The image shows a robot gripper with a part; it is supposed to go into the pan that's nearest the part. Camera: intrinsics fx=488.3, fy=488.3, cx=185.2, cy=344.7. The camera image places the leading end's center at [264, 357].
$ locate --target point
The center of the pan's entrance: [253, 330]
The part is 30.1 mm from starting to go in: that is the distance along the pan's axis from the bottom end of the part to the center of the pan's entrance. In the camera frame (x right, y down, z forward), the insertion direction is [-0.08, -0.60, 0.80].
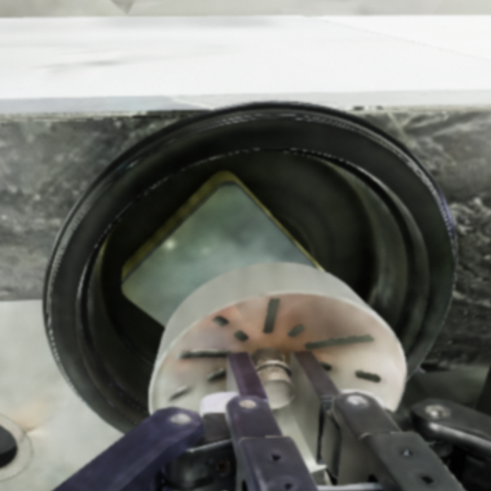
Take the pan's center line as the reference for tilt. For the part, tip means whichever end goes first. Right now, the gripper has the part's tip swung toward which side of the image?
Right
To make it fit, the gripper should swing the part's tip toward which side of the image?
Left
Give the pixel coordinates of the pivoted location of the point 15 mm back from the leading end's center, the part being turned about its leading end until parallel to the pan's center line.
[273, 383]
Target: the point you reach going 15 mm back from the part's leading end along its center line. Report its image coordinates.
[271, 383]
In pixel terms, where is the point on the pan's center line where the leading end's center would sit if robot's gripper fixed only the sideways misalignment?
[267, 375]
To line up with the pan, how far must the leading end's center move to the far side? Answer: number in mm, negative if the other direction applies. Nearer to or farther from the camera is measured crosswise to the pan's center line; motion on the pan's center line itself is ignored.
9.5
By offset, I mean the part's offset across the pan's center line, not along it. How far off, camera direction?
9.5 mm too close to the camera.
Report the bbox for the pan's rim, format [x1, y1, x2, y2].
[75, 148, 430, 448]
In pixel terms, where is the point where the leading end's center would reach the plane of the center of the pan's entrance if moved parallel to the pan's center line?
[250, 312]
